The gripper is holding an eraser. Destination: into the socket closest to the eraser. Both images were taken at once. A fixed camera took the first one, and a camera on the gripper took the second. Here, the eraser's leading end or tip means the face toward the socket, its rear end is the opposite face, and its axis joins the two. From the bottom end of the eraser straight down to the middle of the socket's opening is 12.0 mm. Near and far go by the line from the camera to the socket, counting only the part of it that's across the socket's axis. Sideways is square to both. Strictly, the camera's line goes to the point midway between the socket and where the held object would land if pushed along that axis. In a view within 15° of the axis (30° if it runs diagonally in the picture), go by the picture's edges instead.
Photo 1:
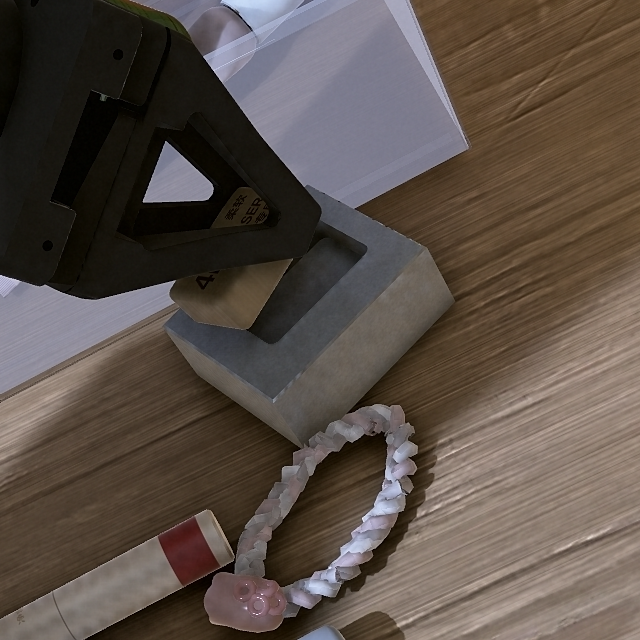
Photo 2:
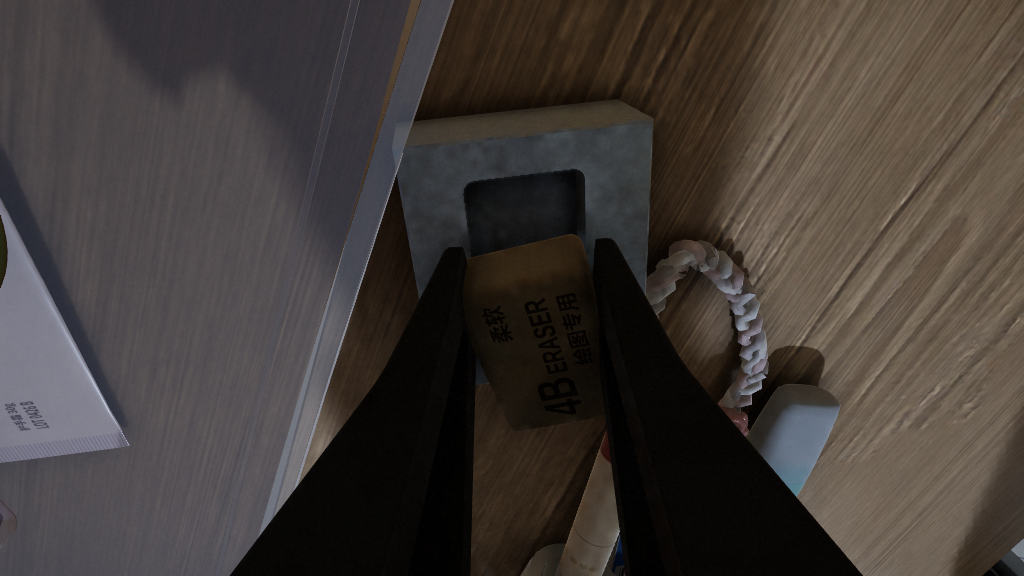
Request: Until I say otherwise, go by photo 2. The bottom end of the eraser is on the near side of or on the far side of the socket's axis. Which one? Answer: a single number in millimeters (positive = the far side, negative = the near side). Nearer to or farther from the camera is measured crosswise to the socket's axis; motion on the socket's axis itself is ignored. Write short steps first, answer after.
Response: Photo 2: leading end at [542, 317], socket at [529, 261]
Photo 1: leading end at [257, 271], socket at [293, 279]
Let g be the gap along the axis, d the offset away from photo 2's camera, and s the offset to the right in photo 2
s ≈ -2.1 mm
In photo 2 it looks 12.1 mm out along the axis: 0.46 g + 0.89 d + 0.02 s = 12.1
In photo 1 it looks 7.3 mm out along the axis: 0.75 g - 0.38 d - 0.55 s = 7.3
Solving: g = 12.0 mm, d = 7.5 mm
=> +7.5
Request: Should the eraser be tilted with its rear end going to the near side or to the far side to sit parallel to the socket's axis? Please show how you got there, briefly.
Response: Leading end at [542, 317]
10 mm back along its center line: [543, 349]
If it were straight, that would be at [551, 343]
The difference has a component of 3.2 px to the far side
At about 4.11 px/mm, that's 3.2 / 4.11 = 0.8 mm
Its rear end leans asin(0.8 / 10) = 5° that way, so its leading end points to the near side
=> Near side
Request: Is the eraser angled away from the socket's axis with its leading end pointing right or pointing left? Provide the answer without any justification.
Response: Right
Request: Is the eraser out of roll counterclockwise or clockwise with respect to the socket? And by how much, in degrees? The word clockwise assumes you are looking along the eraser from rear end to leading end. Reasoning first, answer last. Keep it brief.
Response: Across its leading end, its midline runs from [487, 329] to [599, 305]
Matched to the socket, that would run from [484, 319] to [600, 315]
So it's rolled about 13° counterclockwise
=> Counterclockwise, 13°
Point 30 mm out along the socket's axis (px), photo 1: [250, 209]
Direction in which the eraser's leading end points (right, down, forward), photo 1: [0.58, 0.58, 0.58]
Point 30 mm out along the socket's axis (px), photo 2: [559, 332]
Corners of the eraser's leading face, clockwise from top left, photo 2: [456, 257], [579, 228], [615, 369], [512, 389]
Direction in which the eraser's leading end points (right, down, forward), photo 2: [0.02, -0.59, 0.80]
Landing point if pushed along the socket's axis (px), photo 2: [532, 291]
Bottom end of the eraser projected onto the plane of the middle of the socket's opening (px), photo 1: [274, 298]
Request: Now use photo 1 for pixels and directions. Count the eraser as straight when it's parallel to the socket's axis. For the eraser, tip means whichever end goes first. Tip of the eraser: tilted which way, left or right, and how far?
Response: 11° to the right
